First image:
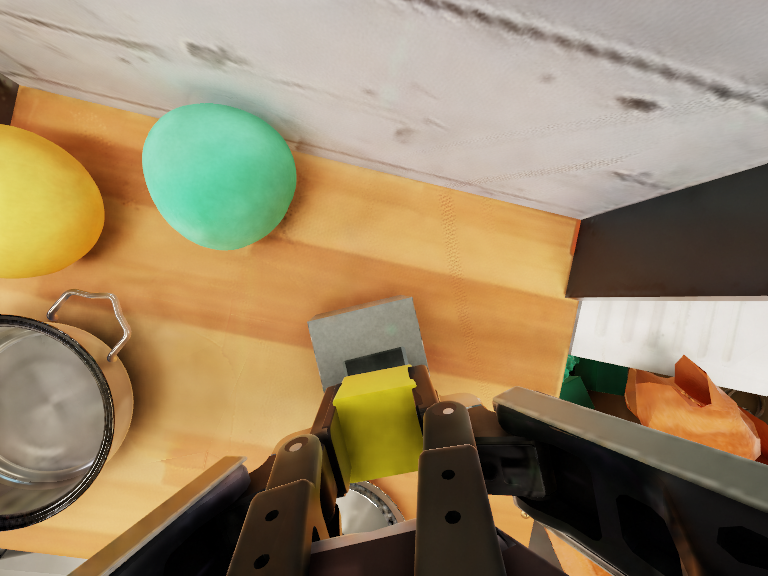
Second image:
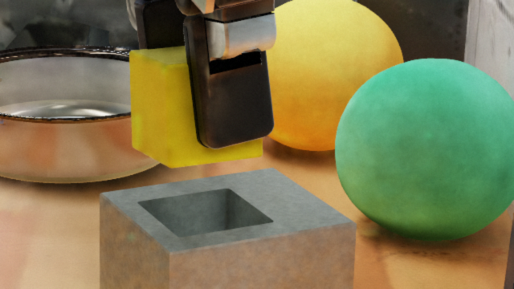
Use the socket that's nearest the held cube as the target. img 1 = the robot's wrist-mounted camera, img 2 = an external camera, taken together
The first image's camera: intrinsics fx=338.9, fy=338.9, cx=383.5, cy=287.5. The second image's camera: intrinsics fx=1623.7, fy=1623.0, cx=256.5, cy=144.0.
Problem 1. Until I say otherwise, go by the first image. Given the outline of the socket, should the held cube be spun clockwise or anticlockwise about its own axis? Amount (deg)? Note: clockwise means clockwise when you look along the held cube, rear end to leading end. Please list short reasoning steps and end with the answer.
Across its leading end, its midline runs from [350, 410] to [418, 397]
Matched to the socket, that would run from [350, 411] to [417, 396]
So it's rolled about 2° clockwise
Answer: Anticlockwise, 2 degrees

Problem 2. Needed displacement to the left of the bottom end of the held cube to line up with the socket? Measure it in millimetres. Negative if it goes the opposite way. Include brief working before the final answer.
Leading end at [384, 403], socket at [380, 384]
Gap along the axis ≈ 18.4 mm
Pushed straight in, it lands at [380, 390]
Its miss has a component of 1.6 px to the left
Scale that way ≈ 2.11 px/mm
Offset = 1.6 / 2.11 = 0.8 mm
Answer: -0.8

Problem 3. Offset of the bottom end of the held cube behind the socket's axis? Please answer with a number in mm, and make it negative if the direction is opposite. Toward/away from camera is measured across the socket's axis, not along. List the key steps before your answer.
The first image: leading end at [384, 403], socket at [380, 384]
The second image: leading end at [196, 152], socket at [204, 211]
Let g be the gap along the axis, d the offset away from the first image's camera, and s the offset to the right in the first image
s ≈ -0.7 mm
In the first image it looks 7.8 mm out along the axis: 0.29 g + 0.96 d + 0.01 s = 7.8
In the second image it looks 16.9 mm out along the axis: 0.93 g - 0.17 d - 0.32 s = 16.9
Solving: g = 18.4 mm, d = 2.6 mm
Answer: 2.6
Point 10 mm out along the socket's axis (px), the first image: [382, 391]
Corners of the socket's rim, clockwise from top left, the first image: [341, 361], [404, 345], [418, 407], [356, 423]
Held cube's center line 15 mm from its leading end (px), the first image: [383, 418]
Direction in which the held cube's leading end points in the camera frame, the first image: [0.02, -0.02, 1.00]
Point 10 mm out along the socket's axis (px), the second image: [205, 179]
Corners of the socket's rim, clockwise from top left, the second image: [136, 201], [228, 187], [275, 222], [178, 237]
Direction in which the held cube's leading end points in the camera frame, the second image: [0.01, 0.97, 0.22]
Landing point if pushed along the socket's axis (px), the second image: [195, 212]
